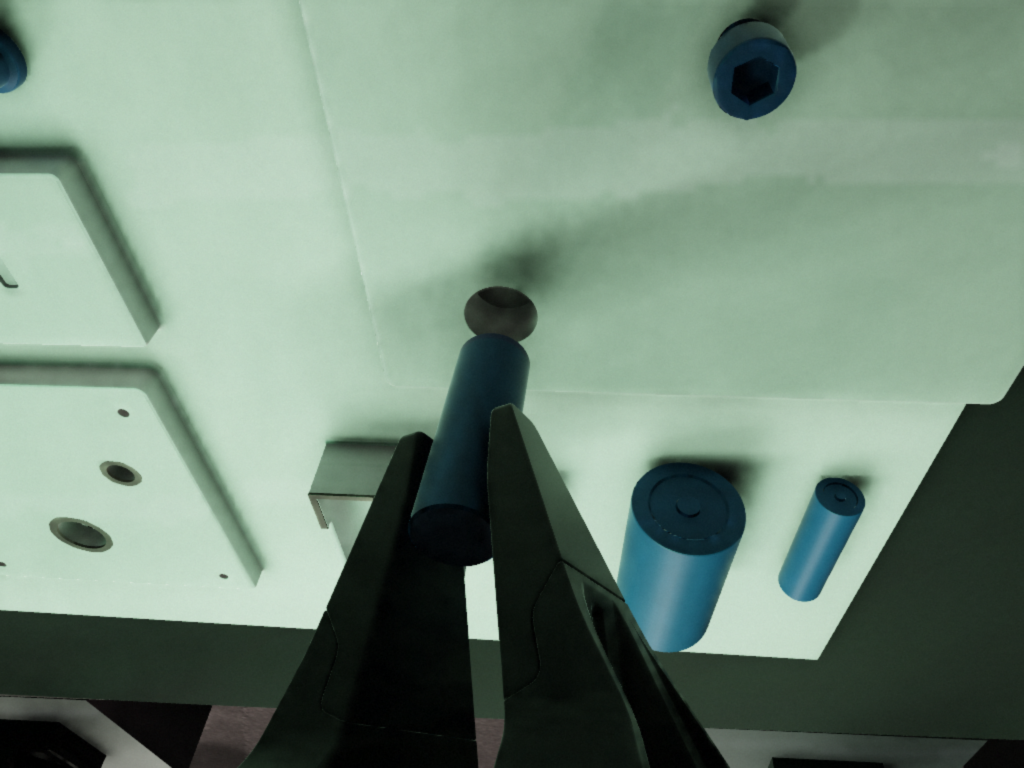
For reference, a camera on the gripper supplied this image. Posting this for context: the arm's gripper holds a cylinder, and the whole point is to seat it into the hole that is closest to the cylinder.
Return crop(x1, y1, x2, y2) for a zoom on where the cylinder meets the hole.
crop(320, 160, 700, 540)
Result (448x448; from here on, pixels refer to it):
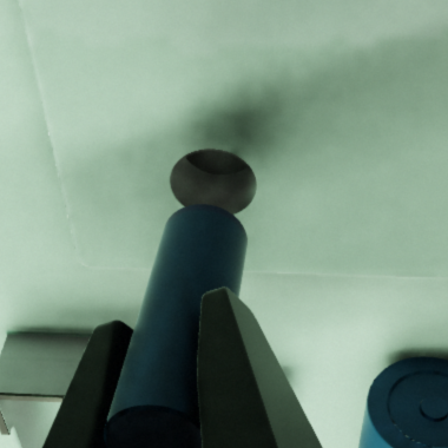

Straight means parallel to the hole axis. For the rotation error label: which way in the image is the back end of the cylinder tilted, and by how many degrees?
Left, 2.7°

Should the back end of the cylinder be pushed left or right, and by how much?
Right, 2.7°

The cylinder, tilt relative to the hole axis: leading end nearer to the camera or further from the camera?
further

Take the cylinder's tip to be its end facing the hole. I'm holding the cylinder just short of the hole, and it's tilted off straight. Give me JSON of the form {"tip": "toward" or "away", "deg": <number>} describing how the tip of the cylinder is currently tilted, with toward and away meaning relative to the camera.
{"tip": "away", "deg": 5.6}

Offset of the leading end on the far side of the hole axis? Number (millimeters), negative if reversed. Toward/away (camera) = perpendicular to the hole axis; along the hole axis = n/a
1.8

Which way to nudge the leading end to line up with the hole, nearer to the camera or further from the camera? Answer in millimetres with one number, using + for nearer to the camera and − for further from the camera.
1.8
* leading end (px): (205, 237)
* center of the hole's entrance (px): (213, 184)
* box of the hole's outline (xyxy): [170, 149, 255, 216]
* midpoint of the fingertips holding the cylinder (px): (172, 319)
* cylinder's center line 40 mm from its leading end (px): (169, 398)
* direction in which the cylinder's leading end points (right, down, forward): [0.12, -0.62, 0.78]
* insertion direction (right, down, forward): [0.08, -0.70, 0.71]
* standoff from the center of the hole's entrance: 13.4 mm
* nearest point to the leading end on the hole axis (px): (206, 230)
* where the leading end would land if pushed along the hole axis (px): (212, 191)
